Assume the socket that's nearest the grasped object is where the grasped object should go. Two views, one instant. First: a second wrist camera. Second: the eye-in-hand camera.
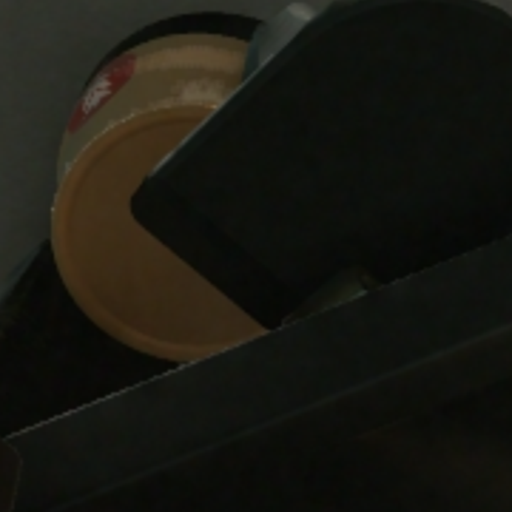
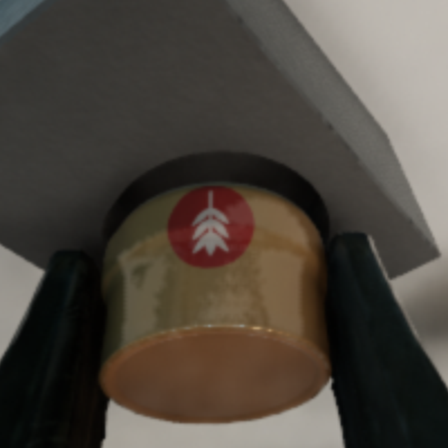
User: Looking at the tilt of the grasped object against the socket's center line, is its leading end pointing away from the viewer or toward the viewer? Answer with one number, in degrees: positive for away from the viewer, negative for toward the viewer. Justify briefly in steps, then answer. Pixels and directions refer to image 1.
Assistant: If it were straight, the grasped object would be seen about 19° from end-on
It's seen about 23° from end-on
Its tail end leans 23 - 19 = 4° away from the viewer, so its leading end points toward the viewer
Answer: -4
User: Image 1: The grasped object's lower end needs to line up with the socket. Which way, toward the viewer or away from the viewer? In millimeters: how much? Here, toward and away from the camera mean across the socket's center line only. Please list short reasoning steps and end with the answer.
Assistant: Image 1: leading end at (204, 165), socket at (218, 163)
Image 2: leading end at (216, 249), socket at (218, 238)
Let g be the gap along the axis, d the offset away from image 1's camera, and s the offset to the right in image 1
s ≈ -1.6 mm
In image 1 it looks 0.7 mm out along the axis: 0.32 g + 0.95 d + 0.01 s = 0.7
In image 2 it looks 1.9 mm out along the axis: 0.77 g + 0.33 d + 0.55 s = 1.9
Solving: g = 3.8 mm, d = -0.5 mm
Answer: 0.5 mm away
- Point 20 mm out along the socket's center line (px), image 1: (201, 217)
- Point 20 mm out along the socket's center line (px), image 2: (220, 346)
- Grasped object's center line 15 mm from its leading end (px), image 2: (216, 337)
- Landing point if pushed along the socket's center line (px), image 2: (216, 232)
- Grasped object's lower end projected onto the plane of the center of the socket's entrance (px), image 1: (207, 156)
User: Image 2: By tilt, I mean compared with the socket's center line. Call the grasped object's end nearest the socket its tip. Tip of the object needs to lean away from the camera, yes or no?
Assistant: Yes
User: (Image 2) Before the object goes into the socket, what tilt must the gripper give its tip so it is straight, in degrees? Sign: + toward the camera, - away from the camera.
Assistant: -5°
